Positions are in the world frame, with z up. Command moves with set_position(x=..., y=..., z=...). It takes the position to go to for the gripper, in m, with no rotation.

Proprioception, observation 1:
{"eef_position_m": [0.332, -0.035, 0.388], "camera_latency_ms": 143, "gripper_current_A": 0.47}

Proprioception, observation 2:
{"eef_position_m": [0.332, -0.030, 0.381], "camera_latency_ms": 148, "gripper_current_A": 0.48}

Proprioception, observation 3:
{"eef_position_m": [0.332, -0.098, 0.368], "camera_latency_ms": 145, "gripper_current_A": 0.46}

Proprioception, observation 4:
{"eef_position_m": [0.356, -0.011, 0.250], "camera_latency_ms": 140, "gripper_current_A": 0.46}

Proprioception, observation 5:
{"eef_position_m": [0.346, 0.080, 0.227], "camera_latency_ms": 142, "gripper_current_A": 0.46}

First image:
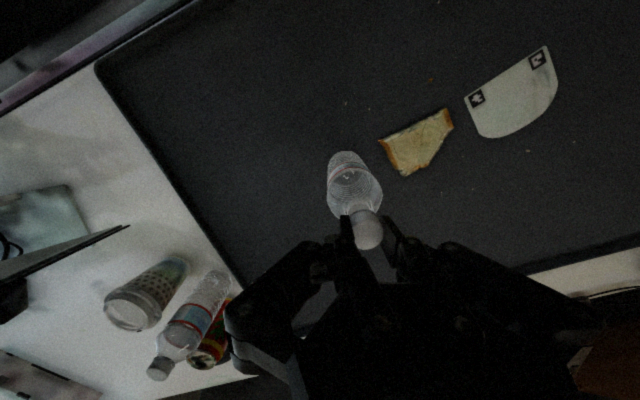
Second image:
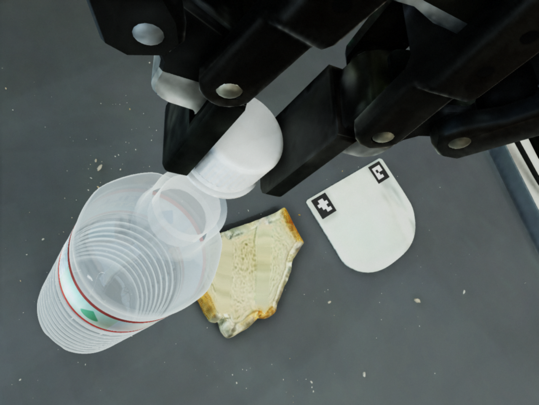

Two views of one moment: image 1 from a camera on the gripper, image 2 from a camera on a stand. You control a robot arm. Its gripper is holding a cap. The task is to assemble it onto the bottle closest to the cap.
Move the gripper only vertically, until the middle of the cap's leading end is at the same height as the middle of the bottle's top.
set_position(x=0.346, y=0.080, z=0.199)
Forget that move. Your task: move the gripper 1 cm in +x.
set_position(x=0.356, y=0.080, z=0.227)
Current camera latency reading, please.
142 ms
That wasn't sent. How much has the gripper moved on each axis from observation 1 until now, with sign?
[0.014, 0.115, -0.161]
